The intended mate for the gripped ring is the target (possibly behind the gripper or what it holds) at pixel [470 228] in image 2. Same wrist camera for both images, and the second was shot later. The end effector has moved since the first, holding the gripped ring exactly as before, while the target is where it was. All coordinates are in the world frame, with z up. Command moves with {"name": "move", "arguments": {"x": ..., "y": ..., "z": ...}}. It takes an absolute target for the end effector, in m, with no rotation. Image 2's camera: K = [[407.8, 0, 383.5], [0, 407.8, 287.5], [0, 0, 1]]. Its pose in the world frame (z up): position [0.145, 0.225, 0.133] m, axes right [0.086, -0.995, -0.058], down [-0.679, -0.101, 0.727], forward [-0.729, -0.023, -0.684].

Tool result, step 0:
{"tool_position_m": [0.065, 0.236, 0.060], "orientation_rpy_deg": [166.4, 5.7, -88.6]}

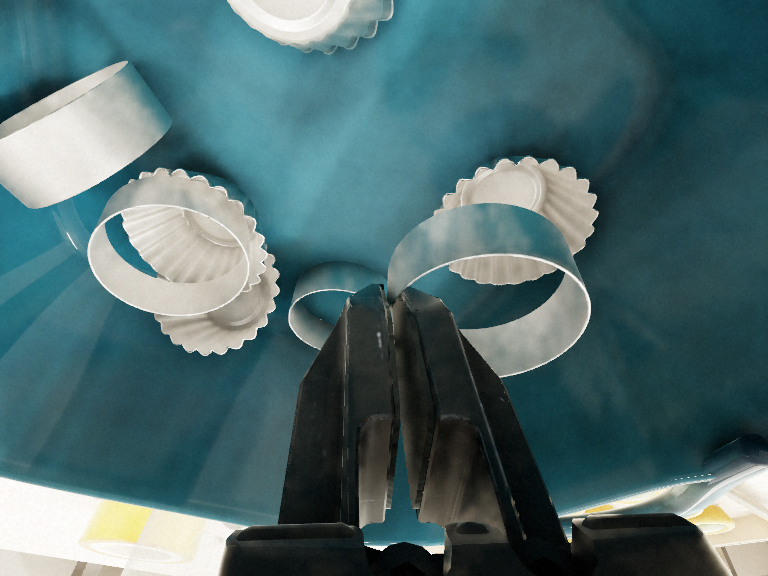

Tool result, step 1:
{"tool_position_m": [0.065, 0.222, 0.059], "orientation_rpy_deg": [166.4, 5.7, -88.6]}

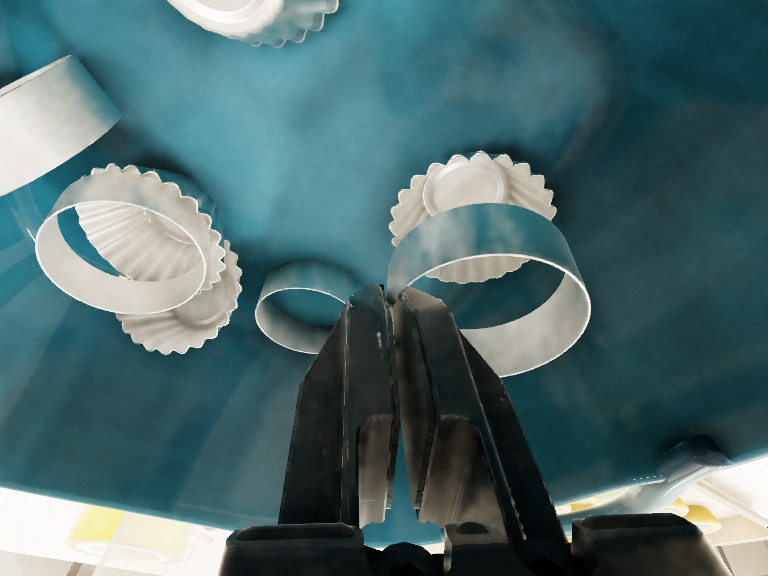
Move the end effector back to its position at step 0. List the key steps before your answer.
Now at [0.065, 0.222, 0.059]
Move by [0.000, 0.014, 0.001]
x: 0.065 + 0.000 = 0.065
y: 0.222 + 0.014 = 0.236
z: 0.059 + 0.001 = 0.060
Answer: {"name": "move", "arguments": {"x": 0.065, "y": 0.236, "z": 0.060}}

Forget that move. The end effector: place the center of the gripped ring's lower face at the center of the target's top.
{"name": "move", "arguments": {"x": 0.058, "y": 0.219, "z": 0.029}}

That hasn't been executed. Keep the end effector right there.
{"name": "move", "arguments": {"x": 0.065, "y": 0.222, "z": 0.059}}
